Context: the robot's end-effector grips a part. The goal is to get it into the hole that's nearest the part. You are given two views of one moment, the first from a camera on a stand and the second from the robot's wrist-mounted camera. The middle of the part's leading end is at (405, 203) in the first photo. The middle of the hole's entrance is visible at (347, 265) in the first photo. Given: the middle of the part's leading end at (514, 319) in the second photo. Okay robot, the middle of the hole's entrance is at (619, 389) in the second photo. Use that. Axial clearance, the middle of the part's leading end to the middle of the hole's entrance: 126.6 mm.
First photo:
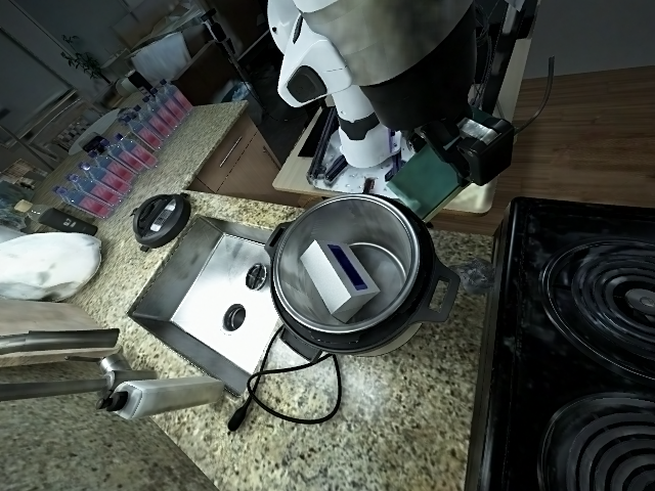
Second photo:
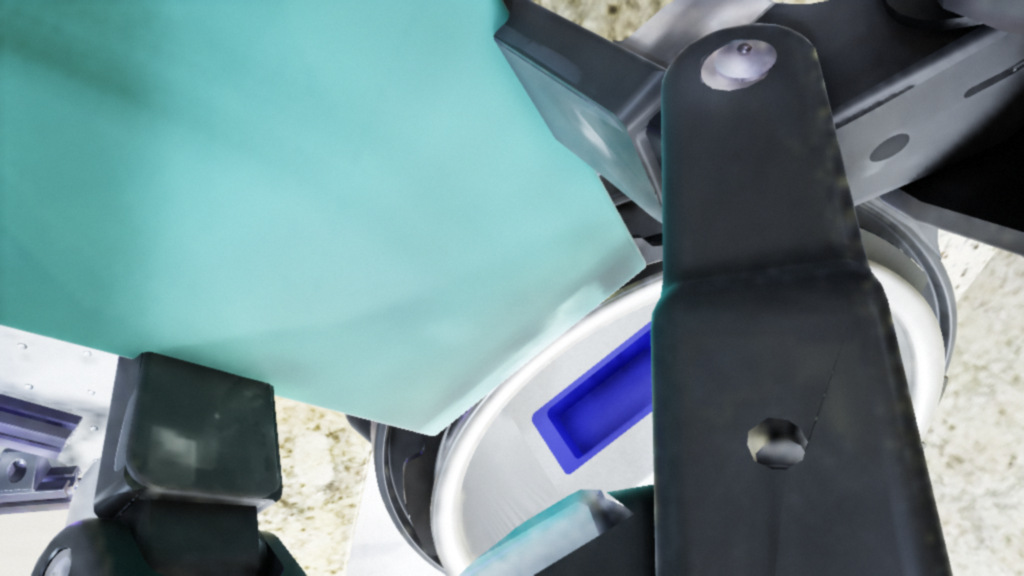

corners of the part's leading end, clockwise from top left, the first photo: (385, 184), (392, 190), (426, 223), (421, 219)
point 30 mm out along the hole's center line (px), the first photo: (359, 253)
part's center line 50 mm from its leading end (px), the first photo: (435, 174)
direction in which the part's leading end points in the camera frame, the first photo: [-0.63, 0.68, 0.37]
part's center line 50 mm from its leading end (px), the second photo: (403, 233)
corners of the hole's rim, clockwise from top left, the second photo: (544, 412), (660, 320), (700, 364), (577, 460)
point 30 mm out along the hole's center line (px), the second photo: (606, 377)
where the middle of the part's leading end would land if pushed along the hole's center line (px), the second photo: (612, 396)
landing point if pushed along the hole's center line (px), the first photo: (345, 263)
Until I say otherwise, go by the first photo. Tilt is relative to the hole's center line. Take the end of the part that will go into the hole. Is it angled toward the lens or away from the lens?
Toward the lens
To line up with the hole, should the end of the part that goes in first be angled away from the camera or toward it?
away
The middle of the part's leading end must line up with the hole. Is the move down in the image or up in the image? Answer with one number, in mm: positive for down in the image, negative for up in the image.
4.7
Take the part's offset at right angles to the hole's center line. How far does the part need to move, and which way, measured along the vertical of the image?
4.7 mm toward the bottom
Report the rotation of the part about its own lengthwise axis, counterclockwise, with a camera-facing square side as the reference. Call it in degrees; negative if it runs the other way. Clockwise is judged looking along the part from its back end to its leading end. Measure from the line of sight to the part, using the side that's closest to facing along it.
-24.7
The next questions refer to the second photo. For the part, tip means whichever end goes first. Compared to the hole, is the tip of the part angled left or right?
Right.
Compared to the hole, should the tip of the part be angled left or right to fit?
Left.
